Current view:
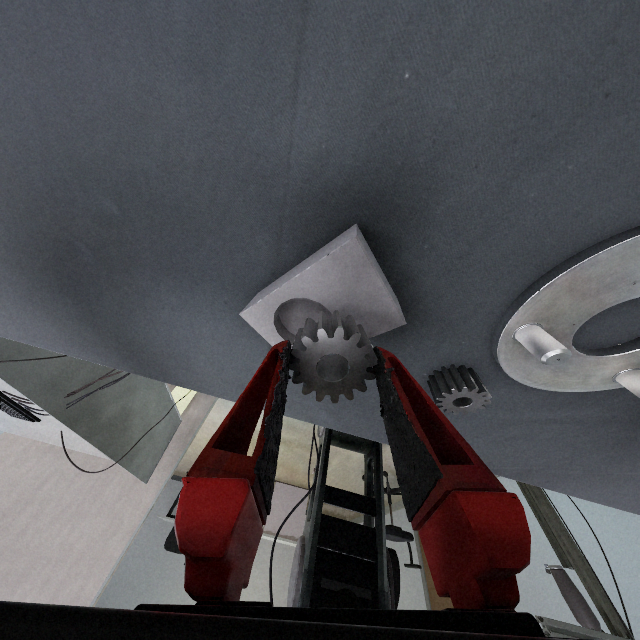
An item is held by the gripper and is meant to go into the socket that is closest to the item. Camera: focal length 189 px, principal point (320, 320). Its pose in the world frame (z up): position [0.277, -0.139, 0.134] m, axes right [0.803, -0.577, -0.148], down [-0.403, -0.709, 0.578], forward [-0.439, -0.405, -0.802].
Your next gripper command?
Tilt the item's rear end 4° left and 17° farther from the camera, pivoting on its leading end. Shift the item 19.2 mm left and 6.4 mm farther from the camera. Then guide it straight in.
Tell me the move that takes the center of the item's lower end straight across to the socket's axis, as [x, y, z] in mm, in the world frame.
[-17.7, 9.7, 0.0]
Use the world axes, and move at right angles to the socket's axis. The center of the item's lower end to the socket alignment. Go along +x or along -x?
-x
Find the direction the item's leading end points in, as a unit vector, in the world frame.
[-0.26, -0.15, -0.95]
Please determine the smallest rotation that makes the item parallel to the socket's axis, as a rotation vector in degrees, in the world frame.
[9, -15, 0]
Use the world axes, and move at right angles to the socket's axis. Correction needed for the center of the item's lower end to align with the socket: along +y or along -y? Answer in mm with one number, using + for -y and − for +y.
-9.7
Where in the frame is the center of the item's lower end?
(330, 343)
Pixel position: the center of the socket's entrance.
(304, 326)
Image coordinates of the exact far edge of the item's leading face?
(323, 373)
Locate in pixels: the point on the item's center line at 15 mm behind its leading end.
(331, 357)
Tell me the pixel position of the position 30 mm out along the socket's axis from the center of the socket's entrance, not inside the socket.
(292, 358)
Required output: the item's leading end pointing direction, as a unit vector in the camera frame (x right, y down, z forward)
[0.02, -0.34, 0.94]
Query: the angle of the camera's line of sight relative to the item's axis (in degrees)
27
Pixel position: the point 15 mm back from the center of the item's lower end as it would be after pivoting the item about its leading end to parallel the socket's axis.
(327, 363)
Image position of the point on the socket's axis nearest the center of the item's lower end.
(298, 343)
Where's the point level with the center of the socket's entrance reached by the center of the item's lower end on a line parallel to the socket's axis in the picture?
(333, 325)
